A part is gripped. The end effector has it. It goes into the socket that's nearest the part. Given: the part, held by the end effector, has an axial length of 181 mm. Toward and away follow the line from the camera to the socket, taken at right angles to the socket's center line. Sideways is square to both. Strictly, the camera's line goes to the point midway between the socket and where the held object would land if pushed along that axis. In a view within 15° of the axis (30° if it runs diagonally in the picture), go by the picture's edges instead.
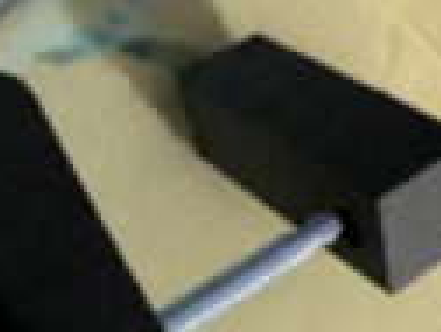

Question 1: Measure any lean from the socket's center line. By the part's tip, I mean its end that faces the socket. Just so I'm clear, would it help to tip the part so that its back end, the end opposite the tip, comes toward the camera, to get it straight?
Yes
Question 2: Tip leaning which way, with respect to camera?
Toward the camera.
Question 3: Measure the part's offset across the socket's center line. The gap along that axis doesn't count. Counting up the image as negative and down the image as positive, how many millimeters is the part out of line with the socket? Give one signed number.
-2 mm
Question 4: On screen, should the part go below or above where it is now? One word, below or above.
below
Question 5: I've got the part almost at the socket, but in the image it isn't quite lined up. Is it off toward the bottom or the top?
top
